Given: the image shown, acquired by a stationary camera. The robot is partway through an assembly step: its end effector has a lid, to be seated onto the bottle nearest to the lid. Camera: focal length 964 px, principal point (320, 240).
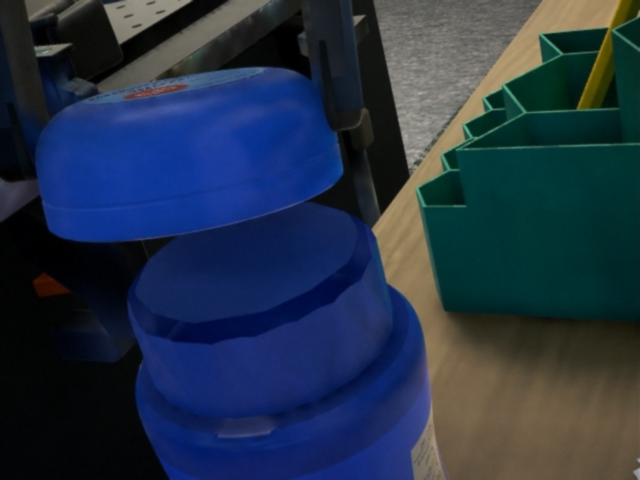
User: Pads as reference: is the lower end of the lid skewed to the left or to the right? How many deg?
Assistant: Right, 1 deg

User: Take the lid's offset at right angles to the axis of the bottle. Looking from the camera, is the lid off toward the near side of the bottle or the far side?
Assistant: Far side

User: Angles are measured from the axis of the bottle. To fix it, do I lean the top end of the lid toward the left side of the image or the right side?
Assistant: Left side

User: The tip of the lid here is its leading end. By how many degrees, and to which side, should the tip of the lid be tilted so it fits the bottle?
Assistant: 6° to the right

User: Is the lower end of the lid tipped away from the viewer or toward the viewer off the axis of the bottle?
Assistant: Toward

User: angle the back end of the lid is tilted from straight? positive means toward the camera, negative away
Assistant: -12°

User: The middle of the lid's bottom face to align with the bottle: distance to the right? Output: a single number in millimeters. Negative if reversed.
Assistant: 5

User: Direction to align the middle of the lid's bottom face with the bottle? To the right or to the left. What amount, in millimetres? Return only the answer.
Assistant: Right, 5 mm

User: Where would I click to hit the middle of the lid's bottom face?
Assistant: (198, 200)

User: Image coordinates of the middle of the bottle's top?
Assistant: (246, 255)

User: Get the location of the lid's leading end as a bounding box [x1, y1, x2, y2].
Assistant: [49, 163, 344, 244]

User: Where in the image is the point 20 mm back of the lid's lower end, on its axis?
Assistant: (175, 91)

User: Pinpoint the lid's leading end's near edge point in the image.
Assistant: (208, 230)

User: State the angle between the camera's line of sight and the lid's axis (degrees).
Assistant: 80 deg

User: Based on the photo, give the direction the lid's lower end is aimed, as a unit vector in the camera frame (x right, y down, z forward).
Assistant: [0.17, 0.95, 0.24]

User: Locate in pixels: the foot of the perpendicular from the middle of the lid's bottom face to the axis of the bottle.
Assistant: (228, 198)

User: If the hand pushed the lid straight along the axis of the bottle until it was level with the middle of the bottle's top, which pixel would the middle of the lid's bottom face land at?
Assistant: (216, 256)
